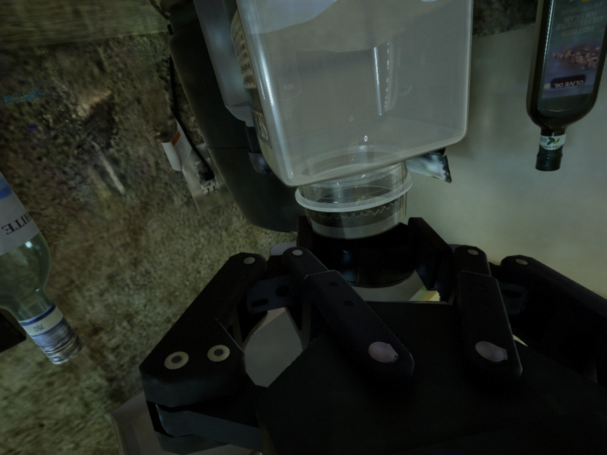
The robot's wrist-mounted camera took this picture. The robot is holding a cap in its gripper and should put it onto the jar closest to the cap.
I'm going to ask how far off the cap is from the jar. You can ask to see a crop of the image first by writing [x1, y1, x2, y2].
[280, 150, 470, 340]
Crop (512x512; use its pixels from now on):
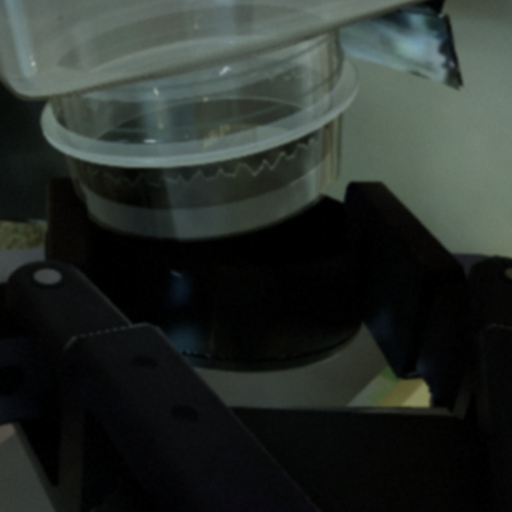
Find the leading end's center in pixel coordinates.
(223, 213)
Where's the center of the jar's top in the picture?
(204, 174)
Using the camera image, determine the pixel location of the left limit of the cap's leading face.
(81, 204)
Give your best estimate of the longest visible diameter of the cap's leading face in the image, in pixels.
297 px
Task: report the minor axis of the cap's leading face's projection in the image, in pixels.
93 px
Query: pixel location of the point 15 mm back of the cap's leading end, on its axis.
(217, 285)
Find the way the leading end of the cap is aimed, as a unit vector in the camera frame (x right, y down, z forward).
[0.02, -0.95, -0.32]
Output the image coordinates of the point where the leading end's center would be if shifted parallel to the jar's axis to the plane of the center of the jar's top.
(219, 175)
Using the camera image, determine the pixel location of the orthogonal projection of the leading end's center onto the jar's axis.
(209, 211)
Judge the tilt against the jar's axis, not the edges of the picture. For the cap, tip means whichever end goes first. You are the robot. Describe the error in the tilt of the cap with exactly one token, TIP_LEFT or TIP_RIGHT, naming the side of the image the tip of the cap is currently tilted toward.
TIP_RIGHT
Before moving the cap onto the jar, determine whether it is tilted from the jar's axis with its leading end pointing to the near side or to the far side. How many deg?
far side, 10 degrees
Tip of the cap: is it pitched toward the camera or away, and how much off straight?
Away, 10°
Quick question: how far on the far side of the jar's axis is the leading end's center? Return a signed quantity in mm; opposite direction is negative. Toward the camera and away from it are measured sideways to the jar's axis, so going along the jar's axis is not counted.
-1
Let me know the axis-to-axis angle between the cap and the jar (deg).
15 degrees
